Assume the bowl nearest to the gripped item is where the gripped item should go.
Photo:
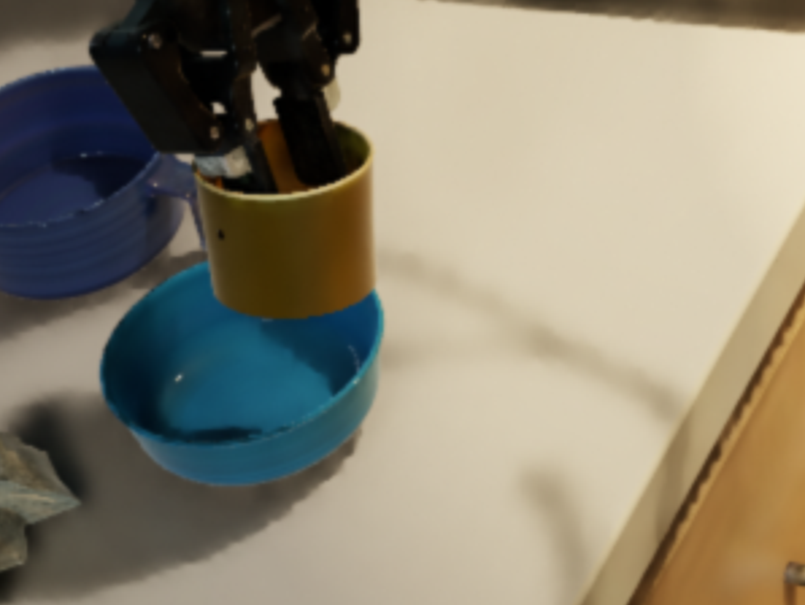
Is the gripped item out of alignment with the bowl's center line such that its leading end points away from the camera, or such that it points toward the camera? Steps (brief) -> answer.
Leading end at (295, 282)
50 mm back along its center line: (282, 169)
If it were straight, that would be at (265, 186)
The difference has a component of 14.8 px away from the camera
At about 1.57 px/mm, that's 14.8 / 1.57 = 9.4 mm
Its upper end leans asin(9.4 / 50) = 11° that way, so its leading end points toward the camera
Answer: toward

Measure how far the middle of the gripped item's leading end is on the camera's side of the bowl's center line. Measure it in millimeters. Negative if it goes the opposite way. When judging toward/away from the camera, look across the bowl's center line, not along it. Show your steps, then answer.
Leading end at (295, 282), bowl at (240, 343)
Gap along the axis ≈ 41.2 mm
Pushed straight in, it lands at (319, 359)
Its miss has a component of 38.8 px toward the camera
Scale that way ≈ 1.59 px/mm
Offset = 38.8 / 1.59 = 24.4 mm
Answer: 24.4

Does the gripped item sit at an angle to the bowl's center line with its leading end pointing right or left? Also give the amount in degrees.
left, 10 degrees

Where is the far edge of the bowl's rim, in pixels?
(215, 260)

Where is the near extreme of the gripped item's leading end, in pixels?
(310, 319)

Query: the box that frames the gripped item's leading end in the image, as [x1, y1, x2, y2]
[213, 244, 377, 321]

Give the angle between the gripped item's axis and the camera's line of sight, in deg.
63 degrees

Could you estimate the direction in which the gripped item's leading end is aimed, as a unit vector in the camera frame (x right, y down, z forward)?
[0.09, 0.90, 0.43]
